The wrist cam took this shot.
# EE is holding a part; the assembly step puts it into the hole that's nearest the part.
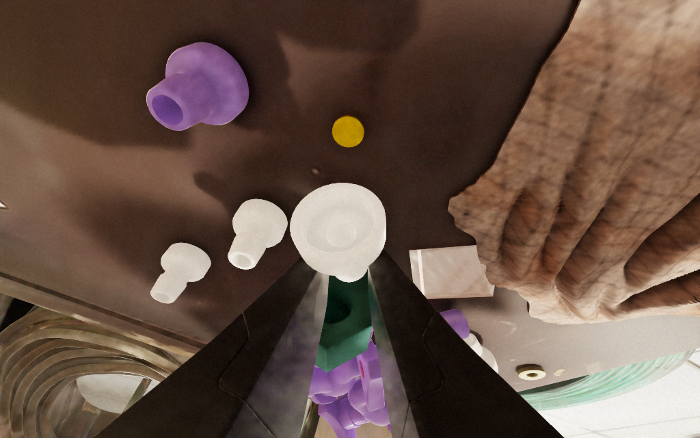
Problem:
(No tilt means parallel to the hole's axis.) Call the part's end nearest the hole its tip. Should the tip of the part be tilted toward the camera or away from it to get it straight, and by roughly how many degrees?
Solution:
Toward the camera, 14.4°
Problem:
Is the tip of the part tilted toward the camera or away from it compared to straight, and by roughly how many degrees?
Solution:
Away from the camera, 14.4°
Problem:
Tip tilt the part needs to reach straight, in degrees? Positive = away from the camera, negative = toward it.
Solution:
-14.4°
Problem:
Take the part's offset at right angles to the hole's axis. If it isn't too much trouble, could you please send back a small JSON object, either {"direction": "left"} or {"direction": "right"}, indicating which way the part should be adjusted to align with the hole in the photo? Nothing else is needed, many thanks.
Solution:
{"direction": "left"}
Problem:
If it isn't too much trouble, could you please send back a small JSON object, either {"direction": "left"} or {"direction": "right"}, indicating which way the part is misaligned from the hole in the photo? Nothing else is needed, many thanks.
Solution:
{"direction": "right"}
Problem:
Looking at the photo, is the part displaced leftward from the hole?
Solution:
No
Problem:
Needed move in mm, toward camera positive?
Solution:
-5.6 mm
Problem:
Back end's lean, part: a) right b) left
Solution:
b
